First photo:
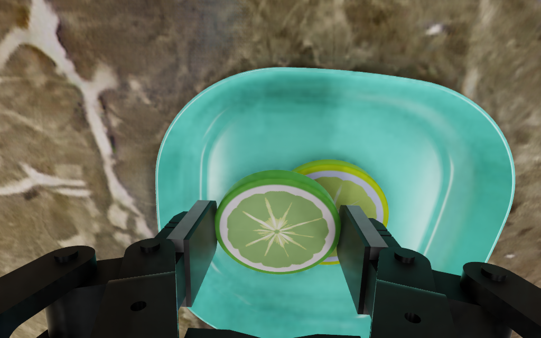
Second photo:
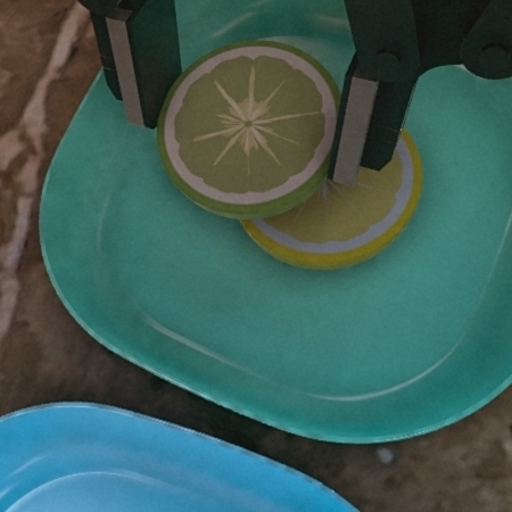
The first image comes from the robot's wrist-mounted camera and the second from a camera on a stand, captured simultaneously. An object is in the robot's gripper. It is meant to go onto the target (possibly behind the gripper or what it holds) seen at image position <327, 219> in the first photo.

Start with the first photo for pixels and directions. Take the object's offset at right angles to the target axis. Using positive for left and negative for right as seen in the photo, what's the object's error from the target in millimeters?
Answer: +21.0 mm

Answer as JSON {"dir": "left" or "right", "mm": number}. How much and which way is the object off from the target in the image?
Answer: {"dir": "left", "mm": 21.0}

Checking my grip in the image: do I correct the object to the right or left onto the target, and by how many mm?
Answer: Right, 21.0 mm

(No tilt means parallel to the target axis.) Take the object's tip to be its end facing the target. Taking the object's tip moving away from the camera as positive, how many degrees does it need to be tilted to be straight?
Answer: 6°

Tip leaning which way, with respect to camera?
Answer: Toward the camera.

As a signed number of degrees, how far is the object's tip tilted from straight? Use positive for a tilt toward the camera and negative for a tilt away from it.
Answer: +6°

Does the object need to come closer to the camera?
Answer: No.
